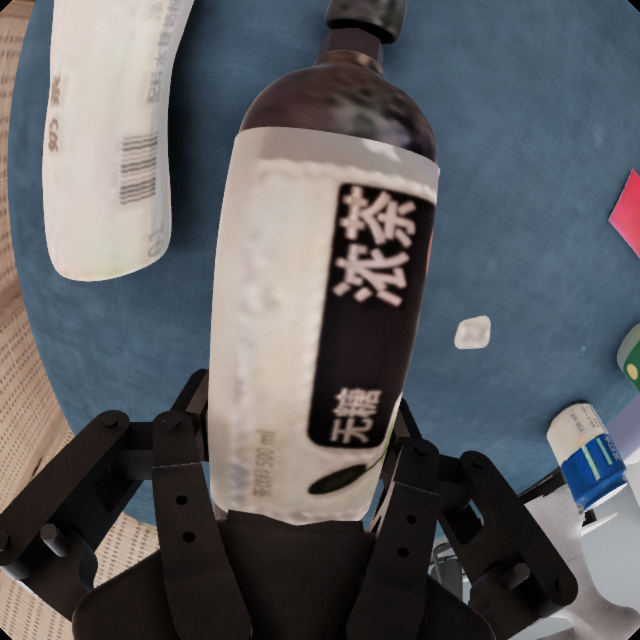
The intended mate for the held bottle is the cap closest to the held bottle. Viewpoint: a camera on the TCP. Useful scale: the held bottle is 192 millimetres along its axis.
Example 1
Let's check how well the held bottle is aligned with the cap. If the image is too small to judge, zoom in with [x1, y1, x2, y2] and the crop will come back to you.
[190, 10, 460, 280]
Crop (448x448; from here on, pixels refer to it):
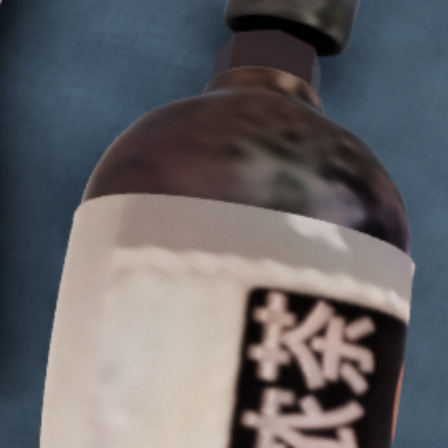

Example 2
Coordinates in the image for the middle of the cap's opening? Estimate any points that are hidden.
[284, 35]

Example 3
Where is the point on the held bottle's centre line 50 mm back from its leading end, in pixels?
[240, 251]

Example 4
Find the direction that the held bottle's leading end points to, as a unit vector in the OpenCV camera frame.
[0.14, -0.97, -0.20]

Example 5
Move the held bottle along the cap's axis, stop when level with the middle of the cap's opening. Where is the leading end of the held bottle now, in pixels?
[277, 34]

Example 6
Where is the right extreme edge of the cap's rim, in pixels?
[337, 51]

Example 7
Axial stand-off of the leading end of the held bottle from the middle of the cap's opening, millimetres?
7.3 mm

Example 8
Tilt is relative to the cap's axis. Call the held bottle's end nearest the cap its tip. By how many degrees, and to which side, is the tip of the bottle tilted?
5° to the left

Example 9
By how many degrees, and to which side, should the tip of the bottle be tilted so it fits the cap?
5° to the right

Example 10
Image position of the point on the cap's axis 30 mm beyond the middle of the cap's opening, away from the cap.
[251, 149]

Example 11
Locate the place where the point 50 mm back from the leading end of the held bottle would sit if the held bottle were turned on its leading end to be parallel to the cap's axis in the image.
[216, 256]

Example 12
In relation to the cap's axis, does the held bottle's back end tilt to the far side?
no

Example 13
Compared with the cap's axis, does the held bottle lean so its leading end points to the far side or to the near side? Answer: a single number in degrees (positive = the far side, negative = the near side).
+24

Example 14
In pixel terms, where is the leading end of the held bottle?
[269, 60]
